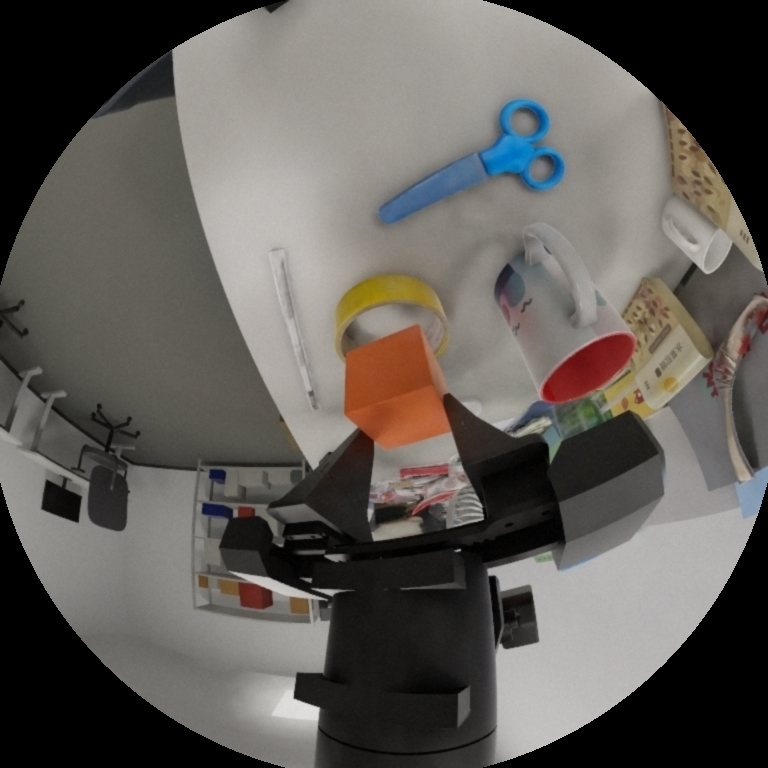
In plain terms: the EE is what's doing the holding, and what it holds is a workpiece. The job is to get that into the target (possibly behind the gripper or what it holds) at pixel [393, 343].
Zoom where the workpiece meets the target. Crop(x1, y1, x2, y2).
crop(290, 250, 520, 480)
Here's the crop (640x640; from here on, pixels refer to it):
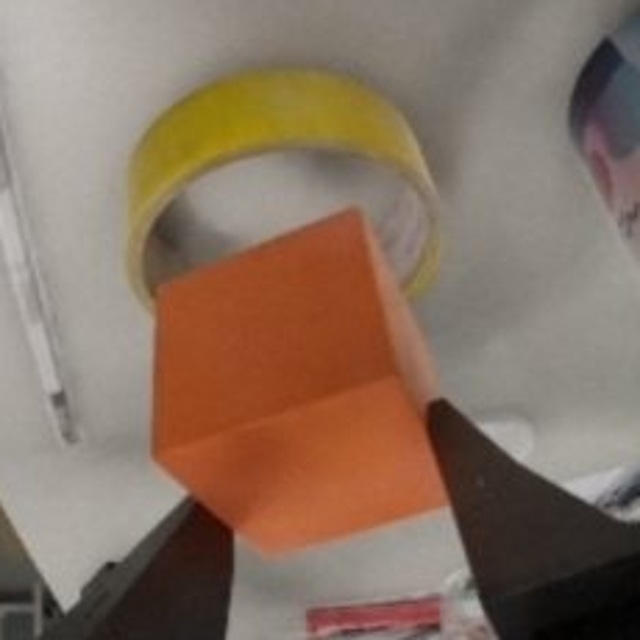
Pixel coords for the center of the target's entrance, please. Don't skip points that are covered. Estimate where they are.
(288, 260)
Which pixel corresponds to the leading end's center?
(299, 315)
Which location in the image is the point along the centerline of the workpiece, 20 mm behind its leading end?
(307, 379)
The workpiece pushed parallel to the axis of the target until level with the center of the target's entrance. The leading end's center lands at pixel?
(285, 236)
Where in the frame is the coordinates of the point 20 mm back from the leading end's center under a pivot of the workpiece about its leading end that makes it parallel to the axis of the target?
(310, 384)
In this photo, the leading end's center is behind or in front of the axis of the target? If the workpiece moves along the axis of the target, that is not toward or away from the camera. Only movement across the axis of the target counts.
in front
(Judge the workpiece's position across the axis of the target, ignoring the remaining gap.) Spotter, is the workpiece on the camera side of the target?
Yes
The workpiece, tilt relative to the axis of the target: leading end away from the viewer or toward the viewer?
away
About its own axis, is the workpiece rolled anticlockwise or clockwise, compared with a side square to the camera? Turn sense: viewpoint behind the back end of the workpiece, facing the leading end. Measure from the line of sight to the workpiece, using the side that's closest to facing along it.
anticlockwise
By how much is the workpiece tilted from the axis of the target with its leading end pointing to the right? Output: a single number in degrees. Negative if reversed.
1
